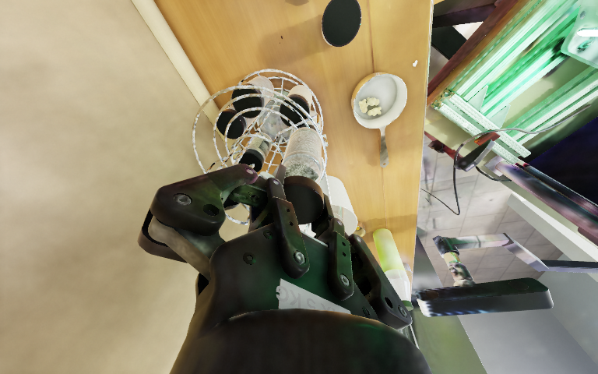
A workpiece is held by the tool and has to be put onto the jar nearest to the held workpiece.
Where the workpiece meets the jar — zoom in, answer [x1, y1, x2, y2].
[240, 130, 360, 250]
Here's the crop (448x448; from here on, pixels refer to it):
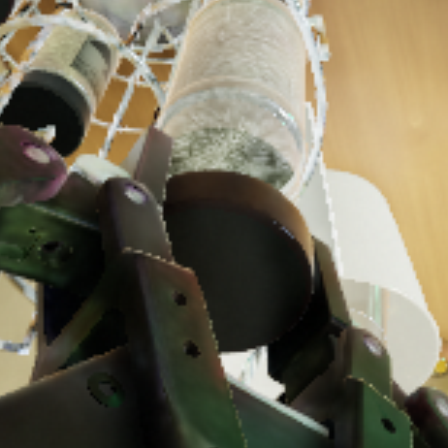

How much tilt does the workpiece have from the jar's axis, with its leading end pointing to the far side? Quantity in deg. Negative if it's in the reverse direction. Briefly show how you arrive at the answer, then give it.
Leading end at [217, 249]
10 mm back along its center line: [213, 277]
If it were straight, that would be at [212, 279]
The difference has a component of 2.5 px to the near side
At about 3.13 px/mm, that's 2.5 / 3.13 = 0.8 mm
Its rear end leans asin(0.8 / 10) = 5° that way, so its leading end points to the far side
Answer: 5

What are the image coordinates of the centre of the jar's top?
[227, 161]

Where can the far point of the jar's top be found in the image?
[218, 220]

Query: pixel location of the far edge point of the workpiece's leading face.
[206, 317]

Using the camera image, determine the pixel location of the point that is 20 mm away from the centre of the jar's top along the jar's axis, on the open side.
[220, 205]

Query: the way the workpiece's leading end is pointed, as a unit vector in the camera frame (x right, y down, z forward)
[0.09, -0.57, 0.82]

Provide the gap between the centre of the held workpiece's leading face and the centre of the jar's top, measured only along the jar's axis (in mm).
36.2

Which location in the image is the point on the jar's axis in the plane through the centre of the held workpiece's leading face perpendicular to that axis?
[213, 248]

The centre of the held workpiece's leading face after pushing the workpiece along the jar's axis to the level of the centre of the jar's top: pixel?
[230, 162]

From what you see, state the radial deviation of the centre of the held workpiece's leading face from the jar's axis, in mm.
1.0
